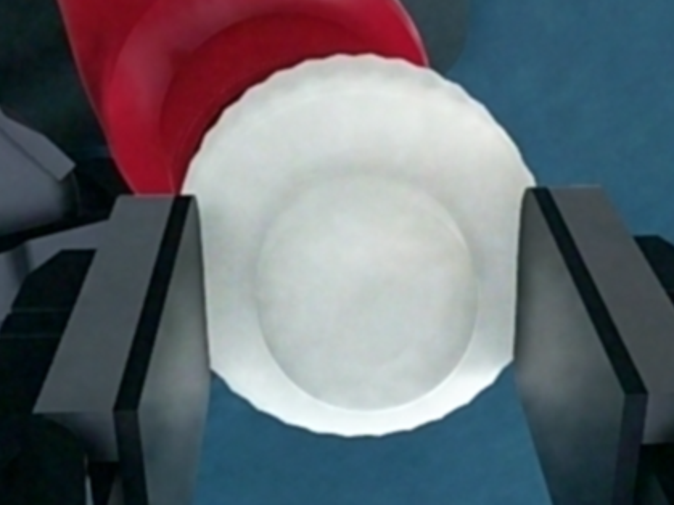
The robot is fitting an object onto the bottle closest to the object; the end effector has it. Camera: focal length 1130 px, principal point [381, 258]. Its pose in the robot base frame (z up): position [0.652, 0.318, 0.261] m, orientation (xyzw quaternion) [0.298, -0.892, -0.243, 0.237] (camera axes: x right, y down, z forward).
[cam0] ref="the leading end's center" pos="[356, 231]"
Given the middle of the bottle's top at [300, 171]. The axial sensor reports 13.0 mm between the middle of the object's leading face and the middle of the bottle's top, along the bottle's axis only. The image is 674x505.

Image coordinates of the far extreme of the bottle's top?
[342, 262]
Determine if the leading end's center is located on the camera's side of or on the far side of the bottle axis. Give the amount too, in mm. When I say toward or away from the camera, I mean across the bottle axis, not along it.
far side, 1 mm
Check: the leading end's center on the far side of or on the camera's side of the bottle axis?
far side
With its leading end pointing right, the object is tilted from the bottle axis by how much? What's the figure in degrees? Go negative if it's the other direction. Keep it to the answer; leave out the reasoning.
4.4
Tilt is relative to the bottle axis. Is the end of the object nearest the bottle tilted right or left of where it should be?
right
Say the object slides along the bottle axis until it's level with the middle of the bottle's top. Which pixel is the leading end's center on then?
[327, 170]
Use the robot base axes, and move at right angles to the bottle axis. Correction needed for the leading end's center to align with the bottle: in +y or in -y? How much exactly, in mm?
+y, 2 mm
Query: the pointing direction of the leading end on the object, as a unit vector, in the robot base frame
[-0.40, 0.13, -0.91]
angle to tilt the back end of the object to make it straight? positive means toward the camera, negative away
-24.3°
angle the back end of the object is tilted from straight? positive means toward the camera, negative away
+24.3°
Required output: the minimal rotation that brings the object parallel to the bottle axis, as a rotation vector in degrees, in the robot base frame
[-8, -23, 0]
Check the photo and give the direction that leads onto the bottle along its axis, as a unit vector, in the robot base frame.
[0.00, 0.00, -1.00]
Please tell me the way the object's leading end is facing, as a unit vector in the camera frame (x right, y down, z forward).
[-0.06, -0.26, 0.96]
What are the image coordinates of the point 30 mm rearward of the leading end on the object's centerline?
[370, 317]
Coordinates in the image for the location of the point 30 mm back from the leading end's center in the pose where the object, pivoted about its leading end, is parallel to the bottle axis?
[444, 417]
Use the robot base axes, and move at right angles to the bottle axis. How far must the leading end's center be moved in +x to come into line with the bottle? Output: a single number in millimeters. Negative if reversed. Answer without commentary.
3
